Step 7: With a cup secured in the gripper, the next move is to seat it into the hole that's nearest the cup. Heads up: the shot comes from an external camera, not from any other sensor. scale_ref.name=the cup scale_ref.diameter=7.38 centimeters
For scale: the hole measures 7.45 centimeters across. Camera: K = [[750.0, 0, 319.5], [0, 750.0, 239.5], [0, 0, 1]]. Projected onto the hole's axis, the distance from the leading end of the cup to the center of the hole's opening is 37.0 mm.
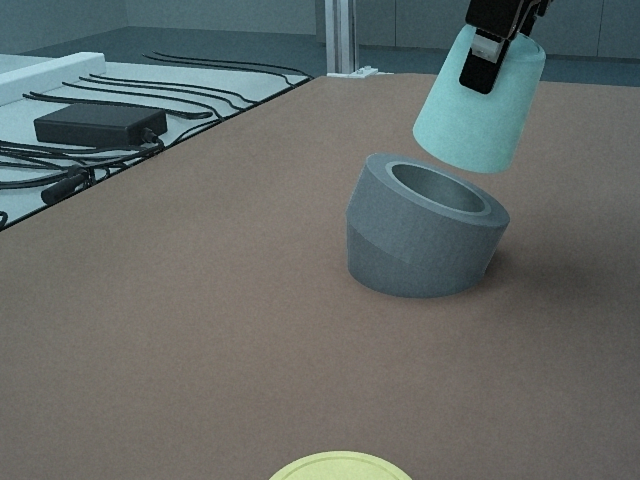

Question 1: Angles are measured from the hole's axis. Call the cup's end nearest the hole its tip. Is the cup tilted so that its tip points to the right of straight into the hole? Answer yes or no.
yes
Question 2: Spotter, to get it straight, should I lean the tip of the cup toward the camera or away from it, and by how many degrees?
Toward the camera, 13°
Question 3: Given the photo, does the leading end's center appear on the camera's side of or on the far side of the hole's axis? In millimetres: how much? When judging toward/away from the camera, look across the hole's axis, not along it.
Can't tell exactly from this view: probably between 10 mm to the camera's side and 2 mm to the far side. A closer look or another angle would help.
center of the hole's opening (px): (438, 187)
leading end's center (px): (462, 144)
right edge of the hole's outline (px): (485, 208)
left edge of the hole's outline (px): (392, 166)
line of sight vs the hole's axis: 74°
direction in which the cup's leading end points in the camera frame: [-0.24, 0.78, 0.57]
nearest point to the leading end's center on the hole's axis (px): (459, 141)
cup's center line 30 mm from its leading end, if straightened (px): (480, 105)
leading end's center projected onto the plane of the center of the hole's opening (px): (441, 190)
